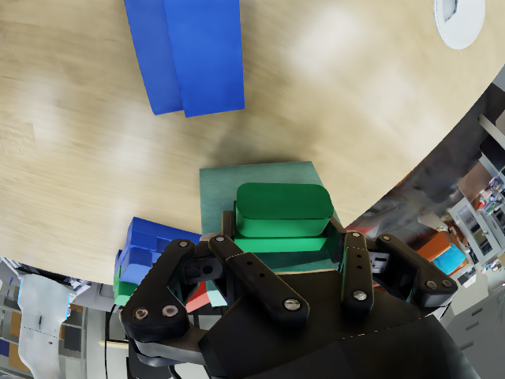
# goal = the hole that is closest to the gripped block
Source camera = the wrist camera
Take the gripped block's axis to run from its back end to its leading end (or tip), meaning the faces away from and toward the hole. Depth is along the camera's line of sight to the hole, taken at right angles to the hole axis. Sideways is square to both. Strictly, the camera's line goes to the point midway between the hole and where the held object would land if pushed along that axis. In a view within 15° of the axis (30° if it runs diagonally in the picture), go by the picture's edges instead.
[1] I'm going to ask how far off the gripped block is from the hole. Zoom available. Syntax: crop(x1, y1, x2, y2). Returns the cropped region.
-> crop(130, 119, 390, 379)
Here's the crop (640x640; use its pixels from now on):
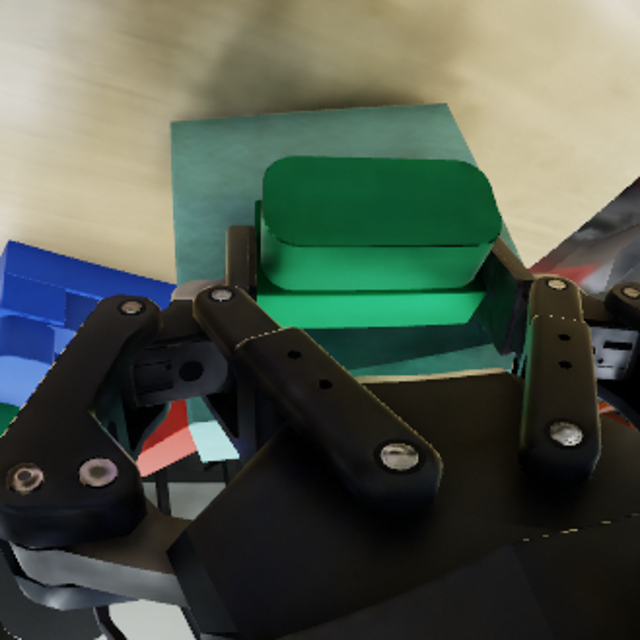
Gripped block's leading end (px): x=359, y=280
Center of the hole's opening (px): x=403, y=307
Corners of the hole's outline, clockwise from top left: x=285, y=272, x=481, y=246, x=518, y=337, x=305, y=376
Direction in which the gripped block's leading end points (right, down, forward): [-0.08, 0.65, 0.75]
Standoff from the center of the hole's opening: 3.6 mm
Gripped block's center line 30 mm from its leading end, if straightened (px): x=376, y=220
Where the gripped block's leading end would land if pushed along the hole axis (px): x=357, y=286
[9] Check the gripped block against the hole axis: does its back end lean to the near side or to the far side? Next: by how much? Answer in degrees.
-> 0°
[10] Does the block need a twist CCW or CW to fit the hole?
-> It needs an 8° twist CCW.
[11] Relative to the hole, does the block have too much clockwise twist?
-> Yes.
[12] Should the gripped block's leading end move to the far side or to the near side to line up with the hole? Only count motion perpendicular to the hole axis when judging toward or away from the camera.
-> Near side
